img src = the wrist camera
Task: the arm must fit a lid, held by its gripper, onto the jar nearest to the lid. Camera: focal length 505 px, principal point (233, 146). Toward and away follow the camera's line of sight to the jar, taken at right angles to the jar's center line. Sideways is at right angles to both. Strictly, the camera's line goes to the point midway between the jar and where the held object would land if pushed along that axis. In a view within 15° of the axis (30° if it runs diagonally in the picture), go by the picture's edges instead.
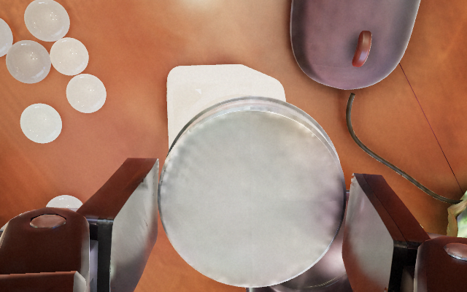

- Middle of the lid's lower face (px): (251, 185)
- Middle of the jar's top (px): (237, 154)
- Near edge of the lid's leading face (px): (208, 105)
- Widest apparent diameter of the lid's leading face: 179 px
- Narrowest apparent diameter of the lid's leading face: 172 px
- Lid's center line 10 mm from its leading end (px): (251, 199)
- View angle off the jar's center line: 17 degrees
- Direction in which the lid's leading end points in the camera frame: [0.04, -0.24, 0.97]
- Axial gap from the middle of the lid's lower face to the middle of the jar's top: 36.5 mm
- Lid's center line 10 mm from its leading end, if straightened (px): (259, 199)
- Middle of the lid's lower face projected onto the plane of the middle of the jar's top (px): (231, 149)
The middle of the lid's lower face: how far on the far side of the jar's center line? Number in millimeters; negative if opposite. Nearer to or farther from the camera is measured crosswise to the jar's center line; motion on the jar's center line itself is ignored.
-2.5
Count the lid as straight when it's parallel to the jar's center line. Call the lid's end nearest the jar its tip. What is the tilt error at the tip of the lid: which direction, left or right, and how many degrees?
Right, 9°
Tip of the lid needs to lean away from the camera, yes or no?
No
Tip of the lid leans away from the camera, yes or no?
Yes
